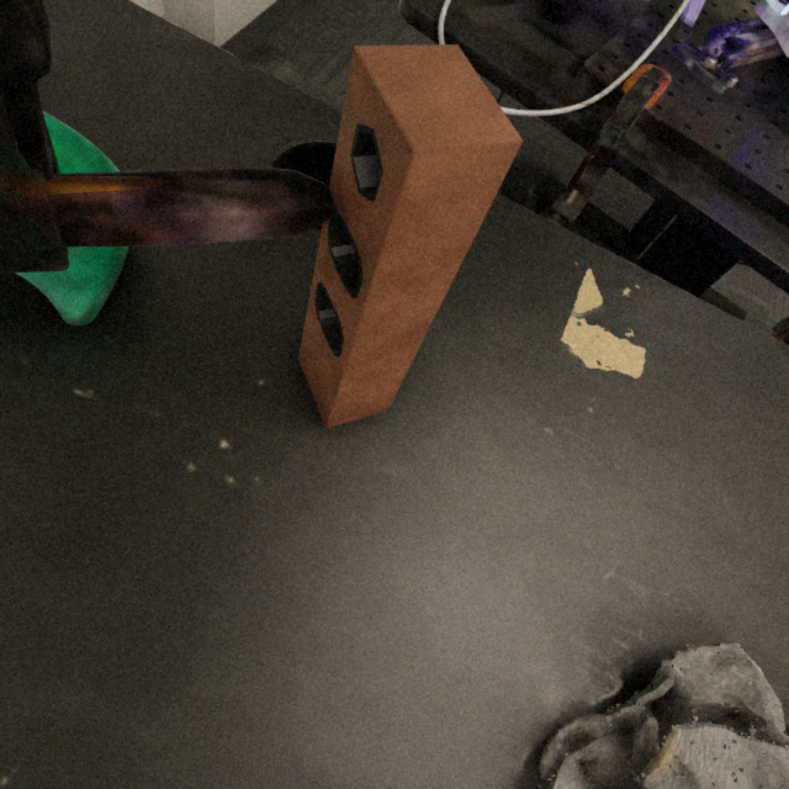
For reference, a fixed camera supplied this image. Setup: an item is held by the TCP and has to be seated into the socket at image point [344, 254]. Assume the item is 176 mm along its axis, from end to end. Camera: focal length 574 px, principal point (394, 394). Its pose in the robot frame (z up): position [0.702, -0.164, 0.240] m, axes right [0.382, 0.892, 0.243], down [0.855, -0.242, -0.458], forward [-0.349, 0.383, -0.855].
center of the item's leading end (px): (328, 201)
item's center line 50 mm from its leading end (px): (160, 203)
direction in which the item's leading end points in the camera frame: [0.92, -0.14, 0.36]
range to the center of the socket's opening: 19.5 cm
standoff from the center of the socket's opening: 2.3 mm
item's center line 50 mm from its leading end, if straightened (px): (164, 221)
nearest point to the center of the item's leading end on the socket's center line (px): (337, 255)
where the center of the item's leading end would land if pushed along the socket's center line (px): (335, 200)
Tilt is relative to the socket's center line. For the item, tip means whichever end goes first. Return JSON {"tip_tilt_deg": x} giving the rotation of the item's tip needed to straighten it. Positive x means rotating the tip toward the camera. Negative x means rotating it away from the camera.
{"tip_tilt_deg": -3}
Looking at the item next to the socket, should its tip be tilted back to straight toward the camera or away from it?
Its tip should be tilted back away from the camera.
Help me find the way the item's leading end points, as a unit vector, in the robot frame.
[0.11, 0.99, -0.02]
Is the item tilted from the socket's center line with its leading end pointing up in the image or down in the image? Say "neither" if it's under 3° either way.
down
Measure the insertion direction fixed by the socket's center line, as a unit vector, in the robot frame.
[0.00, 1.00, 0.00]
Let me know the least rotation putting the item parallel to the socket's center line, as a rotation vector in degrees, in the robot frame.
[1, 0, 6]
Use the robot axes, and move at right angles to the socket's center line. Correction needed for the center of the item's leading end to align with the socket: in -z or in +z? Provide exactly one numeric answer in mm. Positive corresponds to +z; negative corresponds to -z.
-11.0
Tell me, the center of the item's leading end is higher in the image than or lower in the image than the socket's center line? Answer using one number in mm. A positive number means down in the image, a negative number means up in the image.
-17.0
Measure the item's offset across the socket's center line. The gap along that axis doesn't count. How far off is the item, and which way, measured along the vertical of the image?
17.0 mm toward the top
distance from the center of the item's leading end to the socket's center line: 17.0 mm
